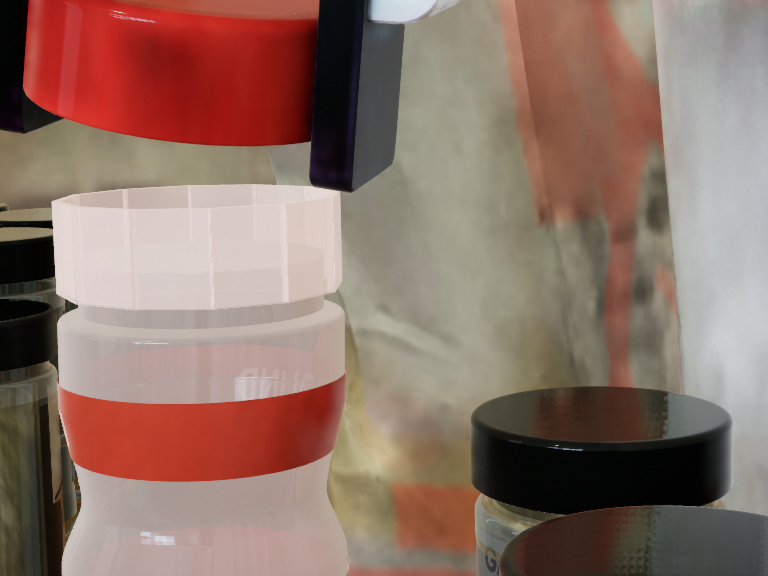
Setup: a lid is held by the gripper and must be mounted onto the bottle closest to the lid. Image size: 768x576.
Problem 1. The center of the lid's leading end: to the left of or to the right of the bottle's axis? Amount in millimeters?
left, 1 mm
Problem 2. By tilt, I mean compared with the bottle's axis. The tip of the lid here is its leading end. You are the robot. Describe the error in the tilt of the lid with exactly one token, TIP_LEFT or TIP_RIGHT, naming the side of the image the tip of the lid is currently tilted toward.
TIP_LEFT
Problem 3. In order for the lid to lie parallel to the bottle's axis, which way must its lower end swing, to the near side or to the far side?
near side
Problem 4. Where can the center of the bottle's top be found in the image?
(198, 196)
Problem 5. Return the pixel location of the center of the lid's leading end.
(191, 100)
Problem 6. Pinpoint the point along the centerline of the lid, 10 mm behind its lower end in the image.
(196, 40)
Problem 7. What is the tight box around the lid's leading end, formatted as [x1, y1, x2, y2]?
[23, 60, 354, 147]
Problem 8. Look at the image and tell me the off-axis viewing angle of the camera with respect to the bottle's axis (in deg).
85°
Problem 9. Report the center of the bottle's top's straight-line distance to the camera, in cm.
26.2 cm
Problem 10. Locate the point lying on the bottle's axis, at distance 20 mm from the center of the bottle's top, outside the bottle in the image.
(193, 76)
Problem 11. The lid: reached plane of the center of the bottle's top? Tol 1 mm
no
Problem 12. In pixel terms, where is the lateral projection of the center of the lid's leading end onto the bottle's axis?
(194, 99)
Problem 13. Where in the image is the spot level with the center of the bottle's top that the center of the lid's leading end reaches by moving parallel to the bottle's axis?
(195, 197)
